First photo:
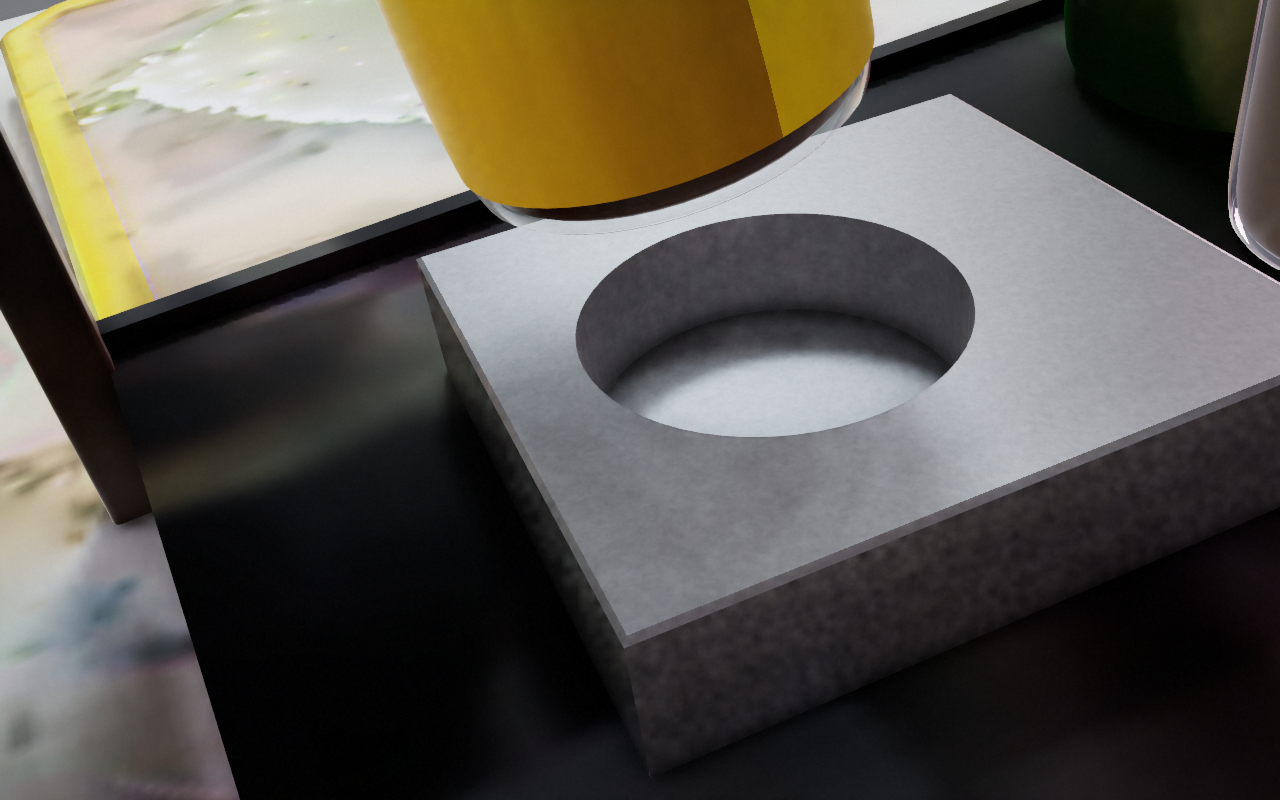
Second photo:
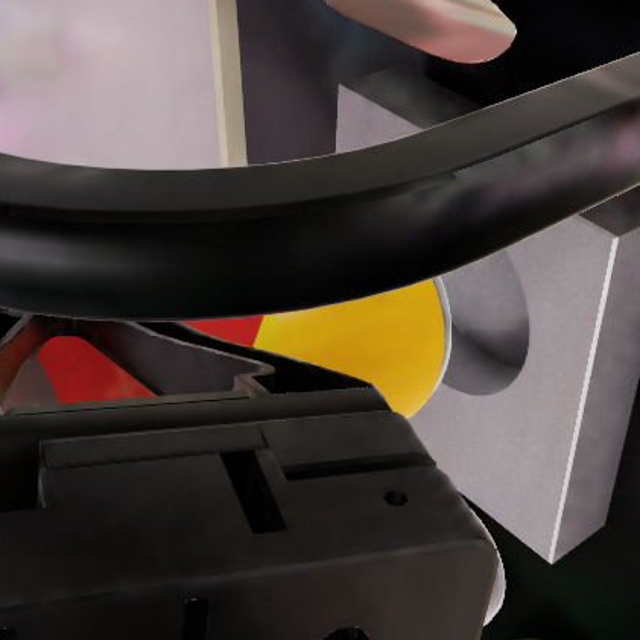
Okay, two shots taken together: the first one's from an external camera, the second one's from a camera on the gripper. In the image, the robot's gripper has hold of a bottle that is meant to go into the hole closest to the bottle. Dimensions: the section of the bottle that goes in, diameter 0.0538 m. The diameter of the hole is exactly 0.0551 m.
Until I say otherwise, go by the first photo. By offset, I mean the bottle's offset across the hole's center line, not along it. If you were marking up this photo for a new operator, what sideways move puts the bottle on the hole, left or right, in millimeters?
Right, 10.5 mm
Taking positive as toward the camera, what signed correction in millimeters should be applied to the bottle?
-1.2 mm
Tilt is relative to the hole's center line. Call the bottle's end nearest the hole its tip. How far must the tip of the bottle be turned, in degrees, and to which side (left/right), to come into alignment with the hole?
11 degrees, left
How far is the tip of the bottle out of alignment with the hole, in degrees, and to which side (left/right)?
11 degrees, right
